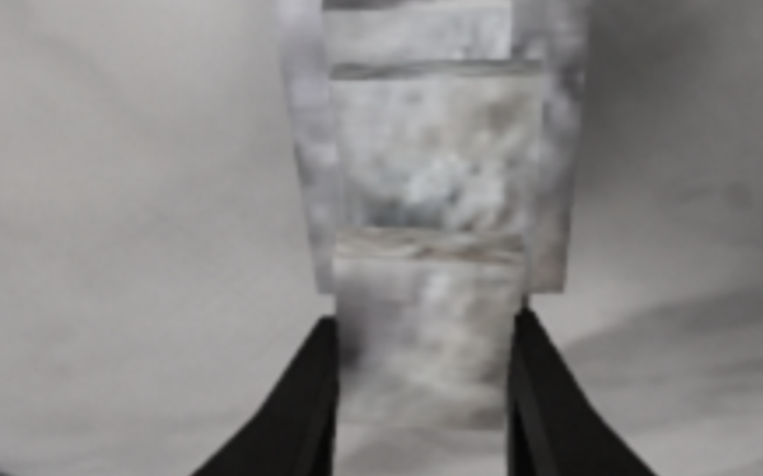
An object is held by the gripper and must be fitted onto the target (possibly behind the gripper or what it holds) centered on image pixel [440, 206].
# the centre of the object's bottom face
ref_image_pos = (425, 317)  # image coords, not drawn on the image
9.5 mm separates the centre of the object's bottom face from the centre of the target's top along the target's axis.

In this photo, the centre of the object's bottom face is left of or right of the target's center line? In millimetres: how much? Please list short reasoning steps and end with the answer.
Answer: Leading end at (425, 317), target at (440, 206)
Gap along the axis ≈ 9.5 mm
Pushed straight on, it lands at (426, 277)
Its miss has a component of 12.2 px left
Scale that way ≈ 5.71 px/mm
Offset = 12.2 / 5.71 = 2.1 mm
Answer: 2.1 mm left
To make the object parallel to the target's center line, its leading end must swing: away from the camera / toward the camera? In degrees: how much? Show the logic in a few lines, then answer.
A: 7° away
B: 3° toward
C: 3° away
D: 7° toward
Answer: If it were straight, the object would be seen about 49° from end-on
It's seen about 42° from end-on
Its back end leans 49 - 42 = 7° toward the camera, so its leading end points away from the camera
Answer: D
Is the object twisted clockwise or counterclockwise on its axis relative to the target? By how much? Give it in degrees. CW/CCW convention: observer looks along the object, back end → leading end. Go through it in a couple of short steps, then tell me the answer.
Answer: Across its leading end, its midline runs from (339, 313) to (511, 321)
Matched to the target, that would run from (339, 317) to (511, 316)
So it's rolled about 4° clockwise
Answer: 4° clockwise
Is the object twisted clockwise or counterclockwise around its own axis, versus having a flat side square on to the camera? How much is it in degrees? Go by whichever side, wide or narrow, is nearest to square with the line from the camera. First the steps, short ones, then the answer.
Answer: Across its leading end, its midline runs from (339, 313) to (511, 321)
Square to the camera, that would run from (339, 314) to (511, 319)
So it's rolled about 1° clockwise
Answer: 1° clockwise
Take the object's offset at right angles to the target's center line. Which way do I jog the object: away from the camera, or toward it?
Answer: toward
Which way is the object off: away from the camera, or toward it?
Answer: away
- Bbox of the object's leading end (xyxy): [338, 225, 522, 397]
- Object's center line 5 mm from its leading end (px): (424, 336)
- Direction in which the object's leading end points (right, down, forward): [0.04, -0.61, 0.79]
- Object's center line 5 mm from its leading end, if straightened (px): (424, 339)
